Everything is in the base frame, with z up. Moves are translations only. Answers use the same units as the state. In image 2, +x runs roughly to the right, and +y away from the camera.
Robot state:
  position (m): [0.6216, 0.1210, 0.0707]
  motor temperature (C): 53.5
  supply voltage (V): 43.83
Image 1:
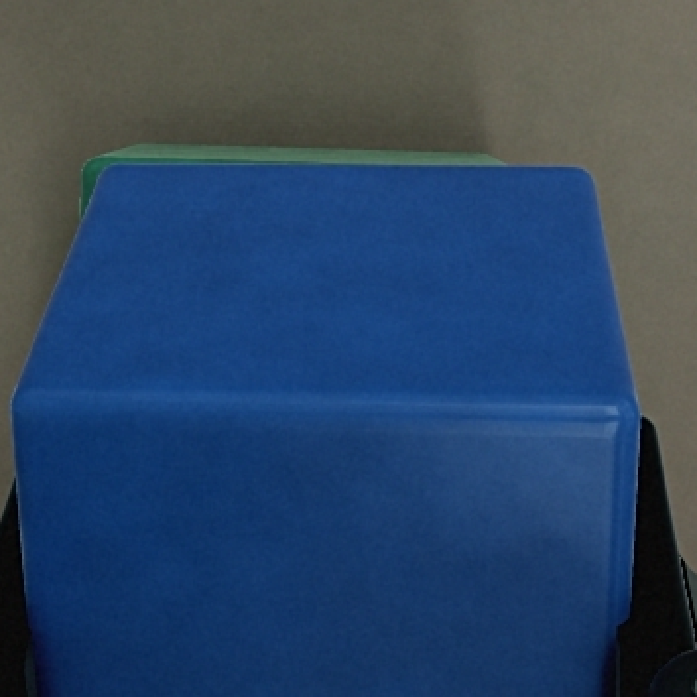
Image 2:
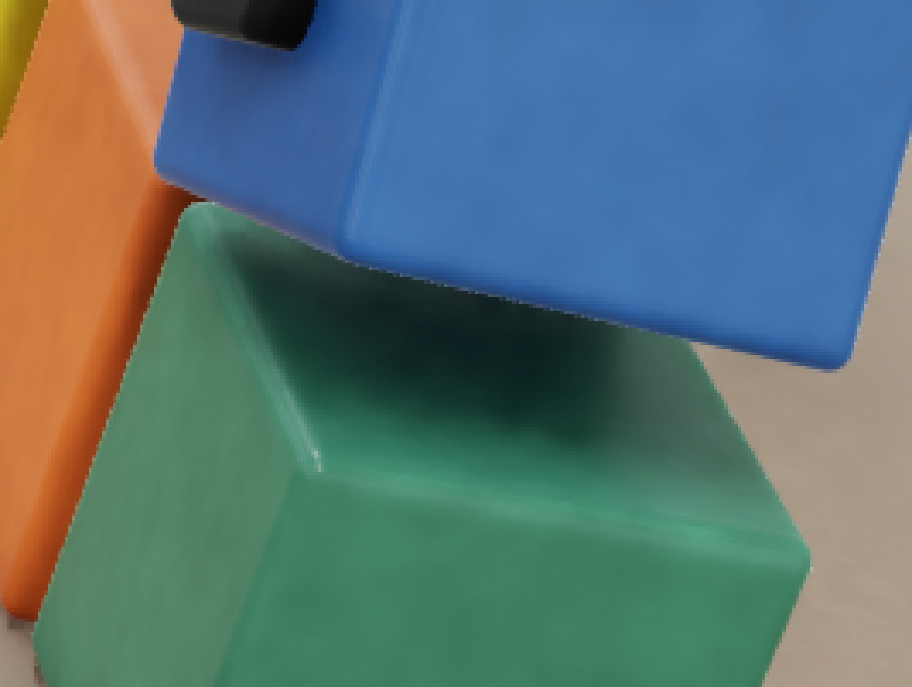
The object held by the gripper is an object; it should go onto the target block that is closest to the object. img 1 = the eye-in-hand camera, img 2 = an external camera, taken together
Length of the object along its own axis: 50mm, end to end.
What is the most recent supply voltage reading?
43.83 V
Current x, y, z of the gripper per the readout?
[0.6216, 0.1210, 0.0707]
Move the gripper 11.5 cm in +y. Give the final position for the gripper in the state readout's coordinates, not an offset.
[0.6216, 0.2360, 0.0707]
